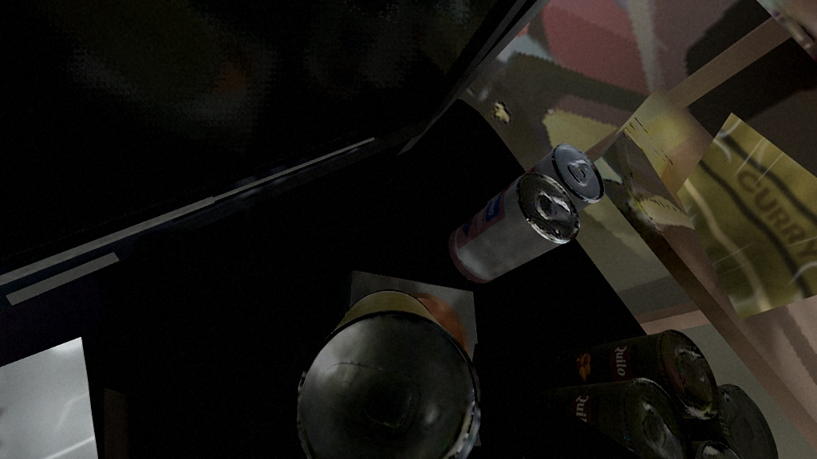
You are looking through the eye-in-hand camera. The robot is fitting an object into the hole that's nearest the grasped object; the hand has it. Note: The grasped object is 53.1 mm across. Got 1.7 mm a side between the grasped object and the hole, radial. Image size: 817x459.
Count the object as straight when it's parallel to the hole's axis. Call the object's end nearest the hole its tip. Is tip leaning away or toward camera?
away

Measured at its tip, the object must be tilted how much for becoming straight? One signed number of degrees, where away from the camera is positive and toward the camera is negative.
-30°

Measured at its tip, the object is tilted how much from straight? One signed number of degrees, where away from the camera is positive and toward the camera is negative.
+30°

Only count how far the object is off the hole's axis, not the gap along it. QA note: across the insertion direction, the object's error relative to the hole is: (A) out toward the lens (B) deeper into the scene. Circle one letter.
A

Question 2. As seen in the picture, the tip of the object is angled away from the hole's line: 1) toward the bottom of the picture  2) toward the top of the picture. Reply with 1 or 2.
2

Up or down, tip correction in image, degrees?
Down 13°

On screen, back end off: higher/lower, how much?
Lower, 13°
